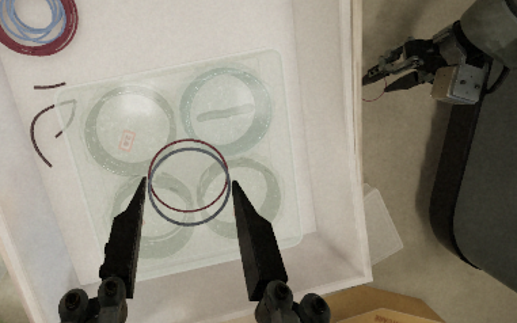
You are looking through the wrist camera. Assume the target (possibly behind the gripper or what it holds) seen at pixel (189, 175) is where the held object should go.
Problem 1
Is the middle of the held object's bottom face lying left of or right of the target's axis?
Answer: left
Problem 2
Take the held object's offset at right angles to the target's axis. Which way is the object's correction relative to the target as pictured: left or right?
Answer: Right
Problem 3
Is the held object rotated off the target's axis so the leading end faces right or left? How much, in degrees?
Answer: right, 1 degree
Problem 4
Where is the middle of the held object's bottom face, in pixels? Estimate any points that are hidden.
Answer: [189, 187]
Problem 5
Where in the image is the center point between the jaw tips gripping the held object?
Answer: [189, 179]
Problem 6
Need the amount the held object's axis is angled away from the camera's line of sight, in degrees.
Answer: 23 degrees
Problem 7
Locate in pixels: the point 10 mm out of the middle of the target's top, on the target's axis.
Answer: [190, 181]
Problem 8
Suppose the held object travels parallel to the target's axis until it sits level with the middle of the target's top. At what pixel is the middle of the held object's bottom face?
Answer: [187, 174]
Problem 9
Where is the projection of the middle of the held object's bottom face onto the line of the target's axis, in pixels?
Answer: [192, 187]
